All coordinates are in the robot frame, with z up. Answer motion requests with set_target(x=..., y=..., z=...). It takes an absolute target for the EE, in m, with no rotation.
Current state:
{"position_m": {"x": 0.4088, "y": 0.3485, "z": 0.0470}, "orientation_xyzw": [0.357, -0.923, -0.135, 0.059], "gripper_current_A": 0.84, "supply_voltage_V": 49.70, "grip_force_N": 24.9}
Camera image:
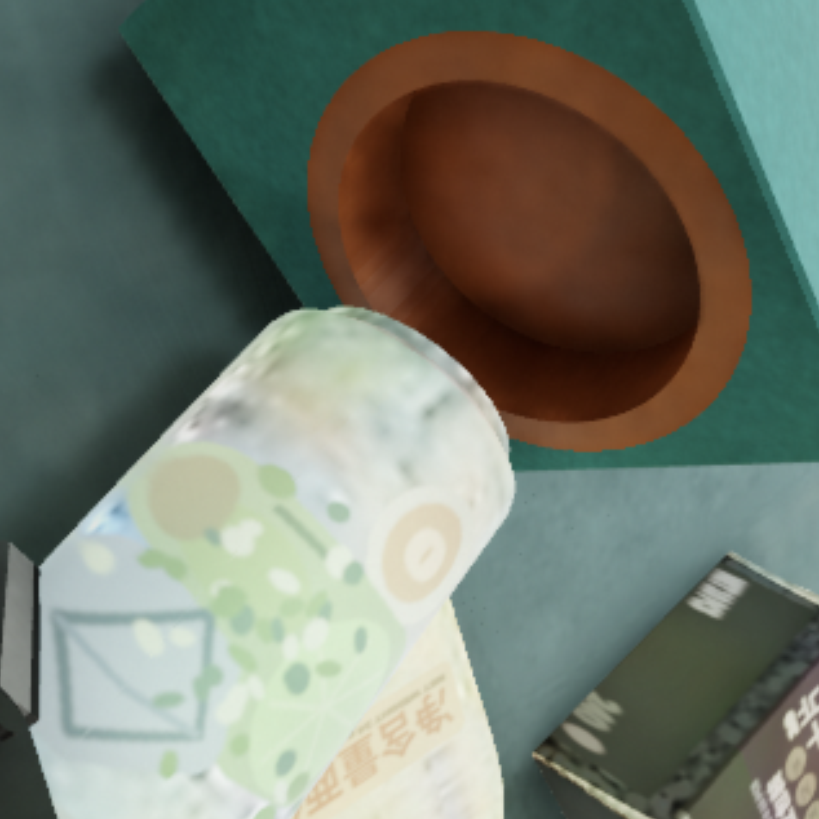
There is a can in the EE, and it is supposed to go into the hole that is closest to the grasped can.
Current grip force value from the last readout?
24.9 N
